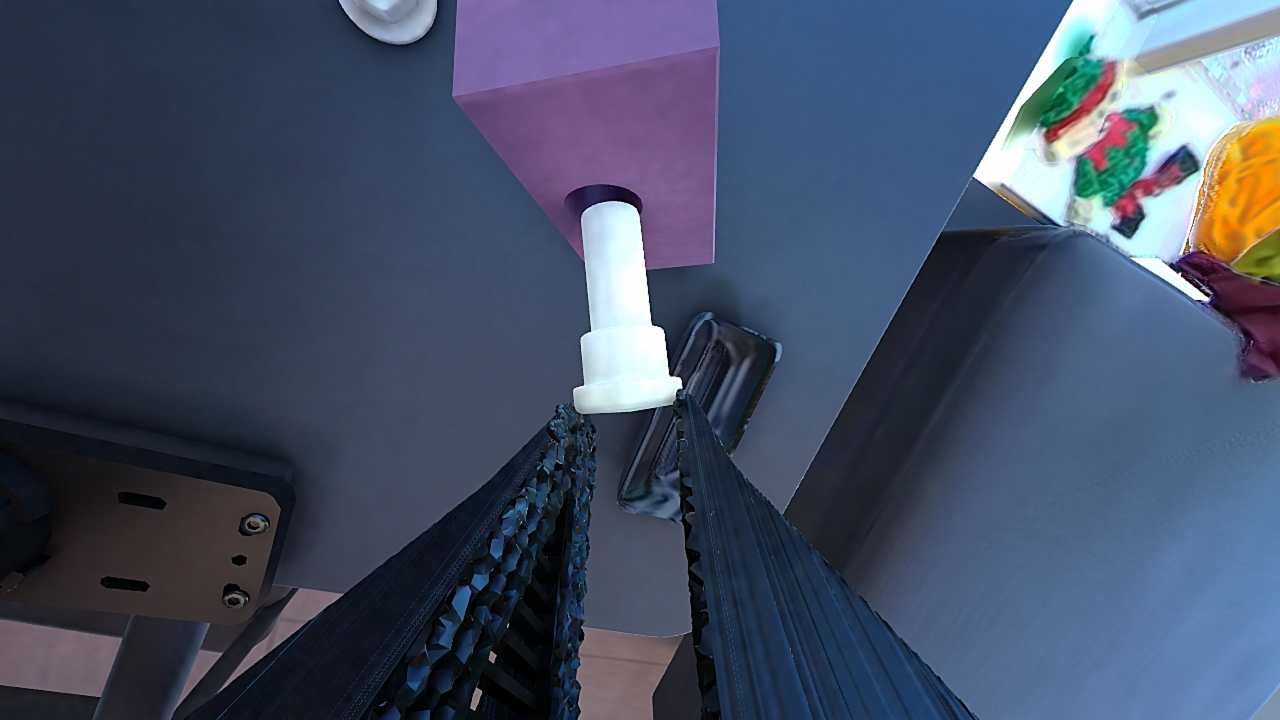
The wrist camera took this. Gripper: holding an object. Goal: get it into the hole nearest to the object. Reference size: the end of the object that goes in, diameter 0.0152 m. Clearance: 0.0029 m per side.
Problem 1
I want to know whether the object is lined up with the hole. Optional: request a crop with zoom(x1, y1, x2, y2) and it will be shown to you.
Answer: zoom(380, 190, 750, 560)
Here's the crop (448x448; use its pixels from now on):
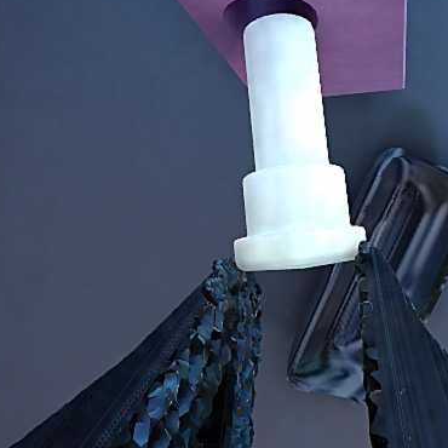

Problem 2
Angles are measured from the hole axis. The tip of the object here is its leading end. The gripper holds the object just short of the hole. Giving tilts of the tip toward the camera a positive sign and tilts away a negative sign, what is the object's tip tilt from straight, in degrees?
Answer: +2°

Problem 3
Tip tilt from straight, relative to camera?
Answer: 2° toward the camera.

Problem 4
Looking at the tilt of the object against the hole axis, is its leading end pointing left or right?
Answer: Left

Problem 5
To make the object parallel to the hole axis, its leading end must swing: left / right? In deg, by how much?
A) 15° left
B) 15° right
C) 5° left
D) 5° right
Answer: D

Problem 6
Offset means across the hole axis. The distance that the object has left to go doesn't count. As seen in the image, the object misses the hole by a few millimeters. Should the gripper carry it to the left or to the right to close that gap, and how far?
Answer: To the left, 1.7 mm

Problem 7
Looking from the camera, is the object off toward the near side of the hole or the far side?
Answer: Near side

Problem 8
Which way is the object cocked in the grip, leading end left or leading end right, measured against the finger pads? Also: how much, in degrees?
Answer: Left, 1°
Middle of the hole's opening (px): (270, 21)
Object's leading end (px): (278, 30)
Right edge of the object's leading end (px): (313, 27)
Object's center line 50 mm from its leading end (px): (302, 261)
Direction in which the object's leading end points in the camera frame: [-0.11, -0.99, 0.12]
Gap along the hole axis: 3.2 mm
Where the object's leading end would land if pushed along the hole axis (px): (278, 16)
